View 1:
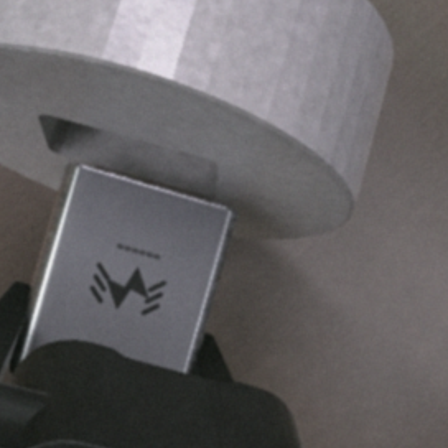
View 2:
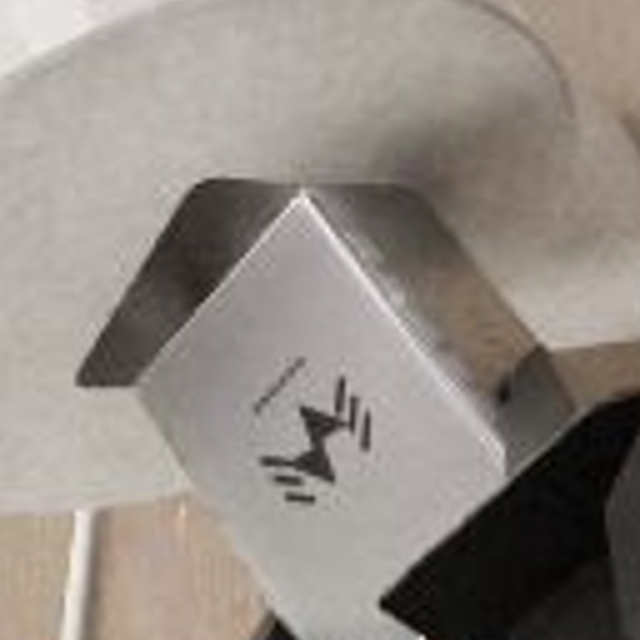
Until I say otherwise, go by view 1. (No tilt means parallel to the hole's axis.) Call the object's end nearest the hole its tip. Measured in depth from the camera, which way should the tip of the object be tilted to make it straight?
Away from the camera
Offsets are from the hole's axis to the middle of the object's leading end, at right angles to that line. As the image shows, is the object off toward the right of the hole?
Yes
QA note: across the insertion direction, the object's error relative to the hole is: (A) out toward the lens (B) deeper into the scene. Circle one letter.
B
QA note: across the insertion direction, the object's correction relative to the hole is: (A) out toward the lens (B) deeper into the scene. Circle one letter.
A
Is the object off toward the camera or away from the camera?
away from the camera
